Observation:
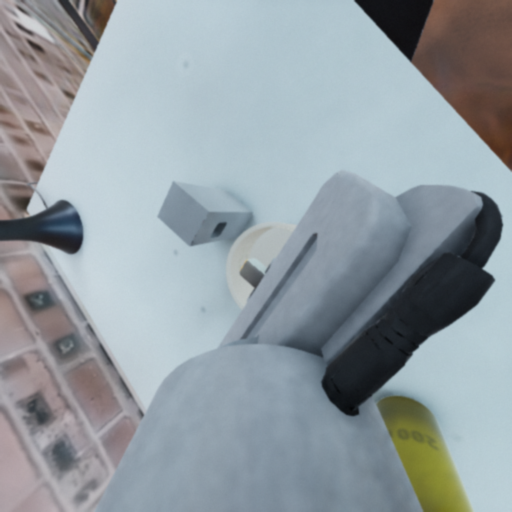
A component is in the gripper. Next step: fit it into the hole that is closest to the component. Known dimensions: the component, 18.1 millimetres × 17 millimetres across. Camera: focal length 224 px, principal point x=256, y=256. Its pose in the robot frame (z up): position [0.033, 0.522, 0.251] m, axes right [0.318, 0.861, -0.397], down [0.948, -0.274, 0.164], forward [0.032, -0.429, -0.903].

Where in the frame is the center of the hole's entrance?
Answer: x=218, y=230
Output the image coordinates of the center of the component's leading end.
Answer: x=245, y=264
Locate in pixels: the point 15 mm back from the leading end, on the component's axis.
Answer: x=257, y=275
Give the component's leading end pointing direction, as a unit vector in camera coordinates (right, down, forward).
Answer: [-0.73, -0.60, 0.34]
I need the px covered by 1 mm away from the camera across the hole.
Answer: 0.4
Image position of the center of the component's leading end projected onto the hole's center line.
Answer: x=253, y=259
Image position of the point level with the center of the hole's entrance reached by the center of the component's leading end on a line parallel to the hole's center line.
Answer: x=210, y=233
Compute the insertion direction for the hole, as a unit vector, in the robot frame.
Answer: [-0.83, -0.56, 0.00]
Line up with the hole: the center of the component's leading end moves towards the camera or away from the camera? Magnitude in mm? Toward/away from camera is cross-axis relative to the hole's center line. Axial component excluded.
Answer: Hard to tell from this view: somewhere between 5 mm away and 15 mm away. I'd look again from closer, or from another side.
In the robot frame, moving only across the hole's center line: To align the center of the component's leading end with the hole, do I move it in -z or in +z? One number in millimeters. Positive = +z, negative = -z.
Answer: -13
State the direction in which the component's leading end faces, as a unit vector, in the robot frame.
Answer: [-0.78, -0.61, -0.11]
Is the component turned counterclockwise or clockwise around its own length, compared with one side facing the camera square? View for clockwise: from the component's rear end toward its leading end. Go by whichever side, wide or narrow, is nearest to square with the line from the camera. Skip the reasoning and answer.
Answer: Counterclockwise
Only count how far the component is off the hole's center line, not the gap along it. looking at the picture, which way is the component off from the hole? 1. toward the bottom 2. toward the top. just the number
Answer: 1
